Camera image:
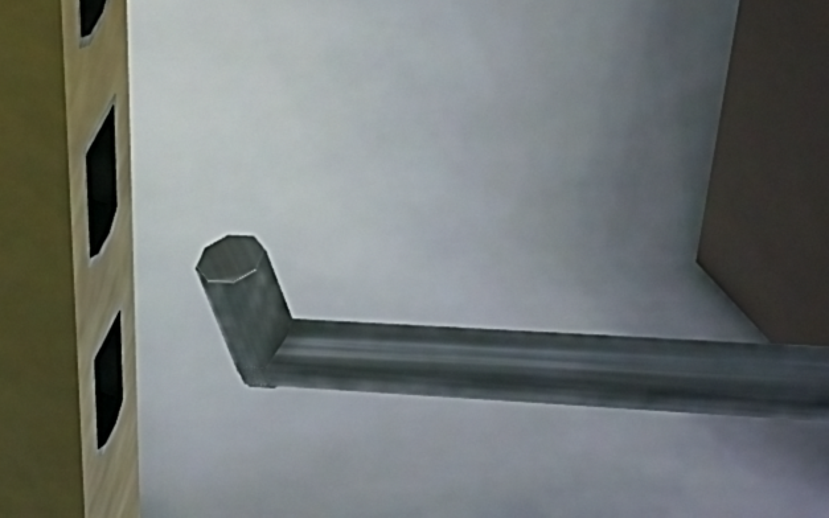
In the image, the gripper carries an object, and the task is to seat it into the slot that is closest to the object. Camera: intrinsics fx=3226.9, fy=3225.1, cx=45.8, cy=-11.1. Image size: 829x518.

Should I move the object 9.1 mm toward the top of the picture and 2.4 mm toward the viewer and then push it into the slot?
No. Swing the object's tail end 13 degrees toward the bottom of the picture and 12 degrees away from the viewer, pivoting on its leading end. Then make that move, and push it straight in.
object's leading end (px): x=222, y=314
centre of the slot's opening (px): x=102, y=186
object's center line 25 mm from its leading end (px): x=448, y=326
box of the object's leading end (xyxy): [191, 238, 249, 381]
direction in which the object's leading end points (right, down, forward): [-0.88, 0.00, 0.47]
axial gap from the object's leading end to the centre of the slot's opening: 15.7 mm
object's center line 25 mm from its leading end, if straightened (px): x=452, y=384
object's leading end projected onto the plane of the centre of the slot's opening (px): x=83, y=271
